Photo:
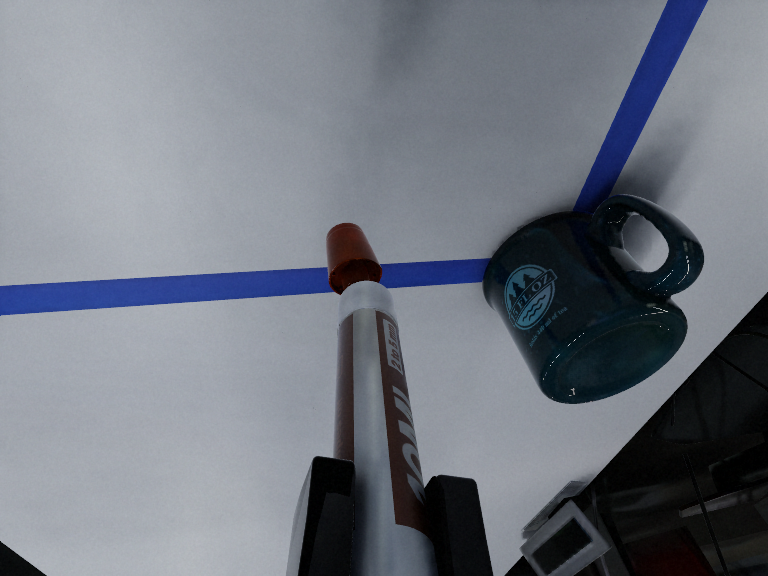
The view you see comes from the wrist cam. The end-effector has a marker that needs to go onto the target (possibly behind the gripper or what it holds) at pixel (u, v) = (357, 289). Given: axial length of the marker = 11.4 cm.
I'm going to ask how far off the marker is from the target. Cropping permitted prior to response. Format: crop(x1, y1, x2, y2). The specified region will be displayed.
crop(290, 280, 430, 420)
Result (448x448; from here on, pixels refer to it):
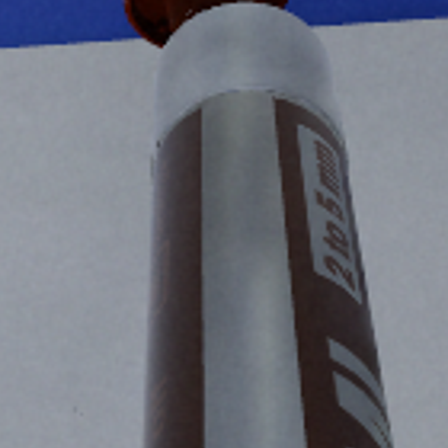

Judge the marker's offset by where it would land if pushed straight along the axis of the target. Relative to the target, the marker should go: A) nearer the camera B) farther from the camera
B

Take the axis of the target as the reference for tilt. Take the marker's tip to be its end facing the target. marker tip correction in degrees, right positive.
-6

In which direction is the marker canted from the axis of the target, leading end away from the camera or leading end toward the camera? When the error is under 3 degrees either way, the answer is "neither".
away

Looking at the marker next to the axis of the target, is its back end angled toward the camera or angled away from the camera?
toward

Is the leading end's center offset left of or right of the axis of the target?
right

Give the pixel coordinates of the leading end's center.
[244, 80]

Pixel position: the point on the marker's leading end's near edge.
[227, 2]

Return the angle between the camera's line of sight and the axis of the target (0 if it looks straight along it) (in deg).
45

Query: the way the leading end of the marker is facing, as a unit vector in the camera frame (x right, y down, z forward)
[-0.07, -0.47, 0.88]

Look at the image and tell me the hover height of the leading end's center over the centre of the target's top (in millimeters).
9.6

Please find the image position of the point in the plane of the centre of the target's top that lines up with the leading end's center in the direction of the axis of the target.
[227, 14]

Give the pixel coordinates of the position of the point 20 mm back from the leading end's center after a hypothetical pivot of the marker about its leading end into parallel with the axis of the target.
[284, 237]
